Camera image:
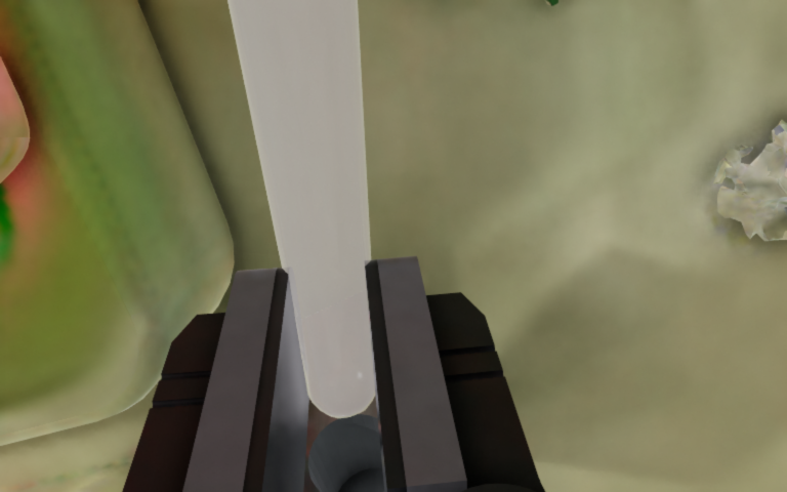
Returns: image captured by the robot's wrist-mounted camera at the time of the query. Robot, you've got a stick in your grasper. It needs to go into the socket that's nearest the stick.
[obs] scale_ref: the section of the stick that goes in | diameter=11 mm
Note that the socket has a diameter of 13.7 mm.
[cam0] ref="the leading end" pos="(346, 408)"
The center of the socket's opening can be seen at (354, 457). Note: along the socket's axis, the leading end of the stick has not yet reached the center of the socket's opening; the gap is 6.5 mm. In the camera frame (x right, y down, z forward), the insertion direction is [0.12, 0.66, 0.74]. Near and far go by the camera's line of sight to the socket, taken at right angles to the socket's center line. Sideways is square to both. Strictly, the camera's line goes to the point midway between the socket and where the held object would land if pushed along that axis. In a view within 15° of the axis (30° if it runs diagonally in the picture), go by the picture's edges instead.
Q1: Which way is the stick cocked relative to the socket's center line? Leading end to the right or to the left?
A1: Left
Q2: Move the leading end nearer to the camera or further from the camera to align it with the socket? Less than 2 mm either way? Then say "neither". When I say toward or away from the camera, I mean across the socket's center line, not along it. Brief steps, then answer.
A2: Leading end at (346, 408), socket at (354, 457)
Gap along the axis ≈ 6.5 mm
Pushed straight in, it lands at (353, 429)
Its miss has a component of 25.4 px further from the camera
Scale that way ≈ 6.23 px/mm
Offset = 25.4 / 6.23 = 4.1 mm
=> Nearer
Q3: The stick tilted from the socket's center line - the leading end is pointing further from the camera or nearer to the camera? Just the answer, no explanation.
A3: Nearer
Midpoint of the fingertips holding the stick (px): (335, 353)
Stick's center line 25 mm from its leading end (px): (327, 253)
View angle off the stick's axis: 50°
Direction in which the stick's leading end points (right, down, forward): [0.07, 0.89, 0.45]
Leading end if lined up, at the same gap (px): (346, 436)
